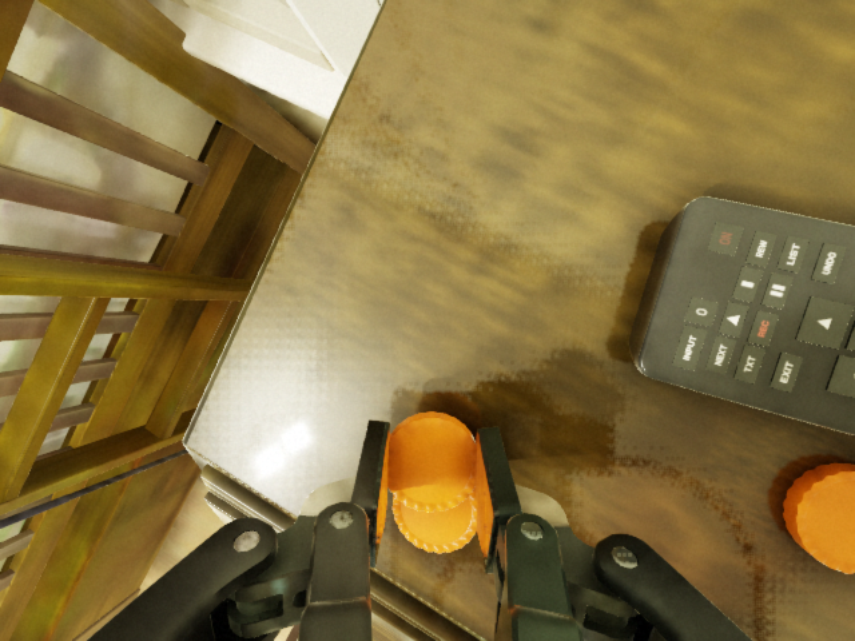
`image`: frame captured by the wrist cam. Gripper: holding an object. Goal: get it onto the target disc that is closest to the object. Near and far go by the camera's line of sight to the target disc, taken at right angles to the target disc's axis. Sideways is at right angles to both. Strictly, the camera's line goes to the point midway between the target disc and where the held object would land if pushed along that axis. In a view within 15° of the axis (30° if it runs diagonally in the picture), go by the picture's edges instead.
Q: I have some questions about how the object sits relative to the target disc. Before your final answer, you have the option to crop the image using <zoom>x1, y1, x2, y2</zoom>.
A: <zoom>300, 300, 600, 600</zoom>
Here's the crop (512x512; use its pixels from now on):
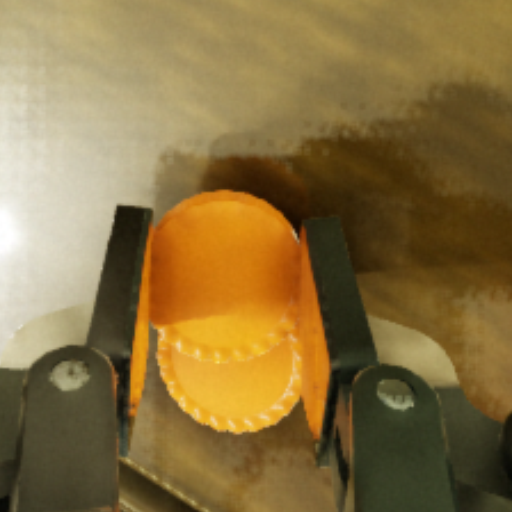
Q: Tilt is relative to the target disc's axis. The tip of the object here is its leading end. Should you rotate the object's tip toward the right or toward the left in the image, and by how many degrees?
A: Toward the right, 11°
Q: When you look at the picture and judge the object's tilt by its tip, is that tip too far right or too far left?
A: The tip is too far left.
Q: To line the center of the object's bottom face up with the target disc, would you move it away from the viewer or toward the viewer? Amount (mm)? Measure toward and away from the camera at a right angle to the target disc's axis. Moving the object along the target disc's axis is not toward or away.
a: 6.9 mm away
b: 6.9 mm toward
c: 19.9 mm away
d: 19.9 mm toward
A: c
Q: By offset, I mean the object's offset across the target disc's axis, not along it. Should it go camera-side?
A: No.
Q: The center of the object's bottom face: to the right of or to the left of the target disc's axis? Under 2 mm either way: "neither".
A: Left
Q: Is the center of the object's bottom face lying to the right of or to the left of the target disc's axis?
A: Left
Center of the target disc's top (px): (230, 358)
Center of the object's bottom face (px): (223, 268)
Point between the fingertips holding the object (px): (224, 254)
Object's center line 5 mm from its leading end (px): (223, 279)
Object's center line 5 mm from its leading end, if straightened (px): (218, 277)
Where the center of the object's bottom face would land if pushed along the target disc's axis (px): (228, 257)
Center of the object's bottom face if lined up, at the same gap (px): (225, 374)
